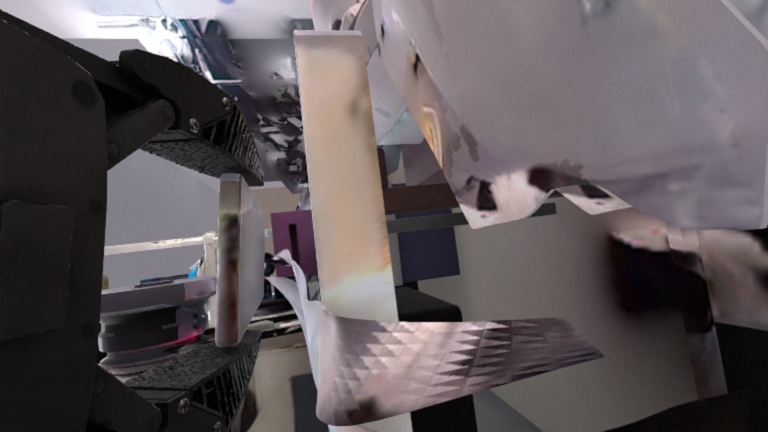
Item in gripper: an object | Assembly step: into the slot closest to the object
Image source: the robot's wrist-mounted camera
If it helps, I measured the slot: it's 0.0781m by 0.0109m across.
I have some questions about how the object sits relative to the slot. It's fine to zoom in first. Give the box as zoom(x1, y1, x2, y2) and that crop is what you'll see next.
zoom(110, 140, 310, 340)
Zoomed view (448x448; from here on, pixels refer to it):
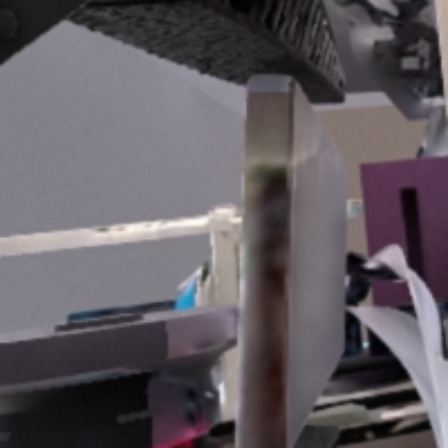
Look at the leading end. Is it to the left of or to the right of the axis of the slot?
left
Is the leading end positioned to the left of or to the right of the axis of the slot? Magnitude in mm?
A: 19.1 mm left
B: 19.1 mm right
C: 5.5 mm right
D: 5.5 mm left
A
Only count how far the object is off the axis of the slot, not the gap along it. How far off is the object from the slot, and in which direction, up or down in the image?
6.7 mm down
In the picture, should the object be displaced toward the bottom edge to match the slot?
No
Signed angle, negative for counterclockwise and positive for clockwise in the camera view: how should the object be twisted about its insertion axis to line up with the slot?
-6°
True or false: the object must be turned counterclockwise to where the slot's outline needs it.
True
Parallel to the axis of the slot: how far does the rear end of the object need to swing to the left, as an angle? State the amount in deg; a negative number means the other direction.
4
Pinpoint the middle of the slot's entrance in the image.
(413, 246)
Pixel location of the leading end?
(334, 258)
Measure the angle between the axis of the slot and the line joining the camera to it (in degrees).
3
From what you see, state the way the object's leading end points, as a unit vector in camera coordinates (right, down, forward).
[-0.27, 0.10, 0.96]
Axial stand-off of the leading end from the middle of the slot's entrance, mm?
Can't tell exactly when looking along the axis: about 155 to 208 mm. A look from the side would help.
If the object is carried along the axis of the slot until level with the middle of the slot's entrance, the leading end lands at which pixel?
(382, 257)
